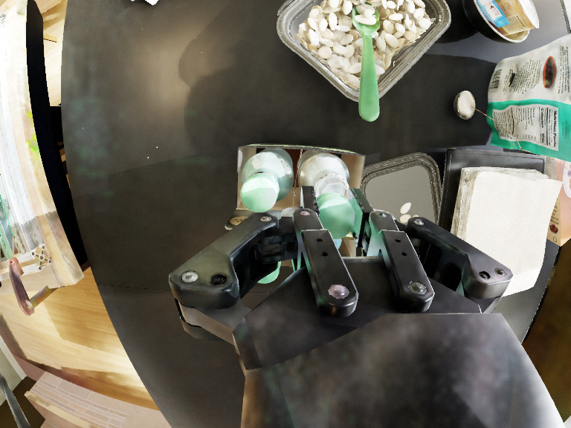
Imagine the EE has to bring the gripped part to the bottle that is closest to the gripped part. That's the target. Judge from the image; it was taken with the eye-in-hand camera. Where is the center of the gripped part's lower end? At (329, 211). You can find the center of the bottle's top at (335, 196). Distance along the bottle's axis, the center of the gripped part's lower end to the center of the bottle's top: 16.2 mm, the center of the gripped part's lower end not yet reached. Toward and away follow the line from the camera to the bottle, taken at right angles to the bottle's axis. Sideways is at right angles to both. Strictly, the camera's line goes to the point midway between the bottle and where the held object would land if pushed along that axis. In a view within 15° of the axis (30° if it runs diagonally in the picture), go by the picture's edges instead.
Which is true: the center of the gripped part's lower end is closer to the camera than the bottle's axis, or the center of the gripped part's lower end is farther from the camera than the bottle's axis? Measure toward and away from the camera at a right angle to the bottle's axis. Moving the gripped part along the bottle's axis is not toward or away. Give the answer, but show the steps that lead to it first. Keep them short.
Leading end at (329, 211), bottle at (335, 196)
Gap along the axis ≈ 16.2 mm
Pushed straight on, it lands at (326, 204)
Its miss has a component of 2.5 px farther from the camera
Scale that way ≈ 1.39 px/mm
Offset = 2.5 / 1.39 = 1.8 mm
So: Farther
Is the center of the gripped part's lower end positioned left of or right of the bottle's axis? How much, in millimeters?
Left, 8.0 mm
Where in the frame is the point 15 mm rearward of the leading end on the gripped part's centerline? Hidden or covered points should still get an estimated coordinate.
(333, 218)
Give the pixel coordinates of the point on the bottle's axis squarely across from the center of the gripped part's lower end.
(339, 202)
